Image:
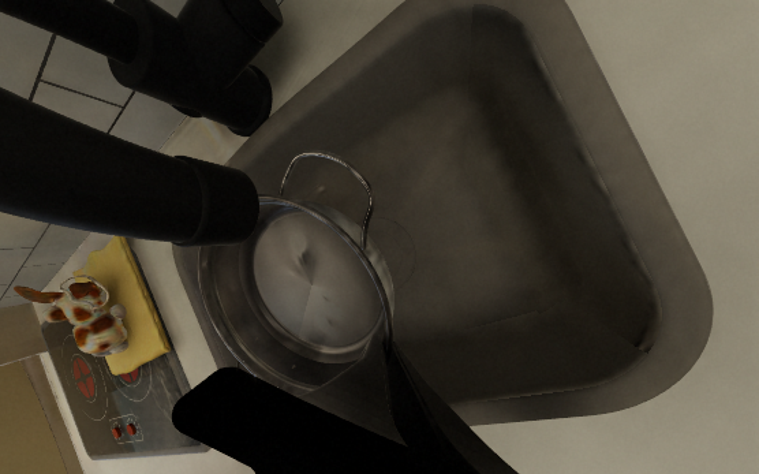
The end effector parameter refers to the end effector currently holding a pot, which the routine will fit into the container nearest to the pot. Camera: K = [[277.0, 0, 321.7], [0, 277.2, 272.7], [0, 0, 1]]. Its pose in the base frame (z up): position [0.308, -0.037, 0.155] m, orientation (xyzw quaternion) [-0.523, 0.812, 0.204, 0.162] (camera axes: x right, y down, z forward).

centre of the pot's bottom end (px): x=312, y=284
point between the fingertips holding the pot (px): x=380, y=343
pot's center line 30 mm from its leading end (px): x=278, y=312
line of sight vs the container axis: 29°
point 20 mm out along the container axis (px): x=309, y=280
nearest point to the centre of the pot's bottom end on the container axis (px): x=320, y=276
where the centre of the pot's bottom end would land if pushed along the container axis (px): x=320, y=281

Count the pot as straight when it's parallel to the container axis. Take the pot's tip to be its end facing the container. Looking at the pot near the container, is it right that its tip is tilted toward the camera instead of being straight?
Yes

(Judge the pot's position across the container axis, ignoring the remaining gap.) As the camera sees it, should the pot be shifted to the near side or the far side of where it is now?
the near side

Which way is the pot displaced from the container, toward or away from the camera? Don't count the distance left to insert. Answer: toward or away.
away

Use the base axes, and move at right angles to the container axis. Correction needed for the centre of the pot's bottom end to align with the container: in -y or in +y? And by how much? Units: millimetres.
-y, 6.4 mm

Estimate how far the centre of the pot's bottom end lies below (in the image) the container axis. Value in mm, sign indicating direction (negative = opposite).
2.6

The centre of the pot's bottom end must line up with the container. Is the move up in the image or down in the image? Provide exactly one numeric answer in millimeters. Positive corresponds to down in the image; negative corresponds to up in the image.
-2.6

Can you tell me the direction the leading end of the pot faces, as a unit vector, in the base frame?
[0.20, -0.10, -0.98]

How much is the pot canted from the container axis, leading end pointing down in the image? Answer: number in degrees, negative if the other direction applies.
-12

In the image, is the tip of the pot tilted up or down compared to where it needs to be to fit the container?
up

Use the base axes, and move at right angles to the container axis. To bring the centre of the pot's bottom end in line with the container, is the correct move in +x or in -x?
+x
